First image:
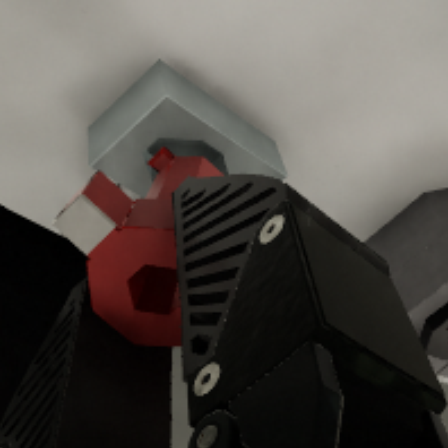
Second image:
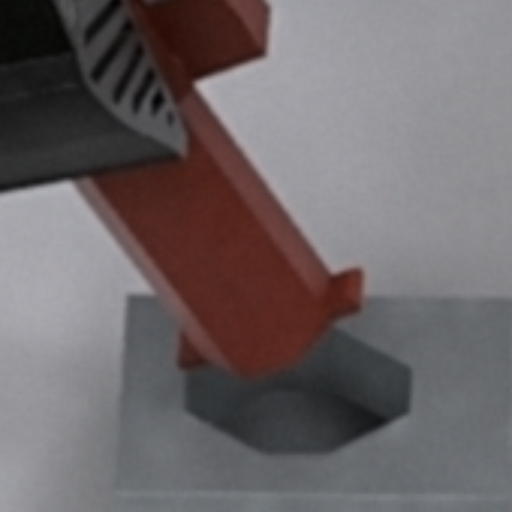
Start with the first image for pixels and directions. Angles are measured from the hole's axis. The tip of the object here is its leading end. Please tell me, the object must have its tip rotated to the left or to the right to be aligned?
To the left.
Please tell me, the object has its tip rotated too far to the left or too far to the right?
Too far to the right.
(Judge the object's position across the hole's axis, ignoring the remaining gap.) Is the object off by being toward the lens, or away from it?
Toward the lens, 3.5 mm.
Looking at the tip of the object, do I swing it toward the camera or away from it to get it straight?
Toward
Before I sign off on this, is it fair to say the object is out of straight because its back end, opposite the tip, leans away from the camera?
No
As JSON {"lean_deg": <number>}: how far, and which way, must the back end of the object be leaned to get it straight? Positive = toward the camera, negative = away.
{"lean_deg": -25}
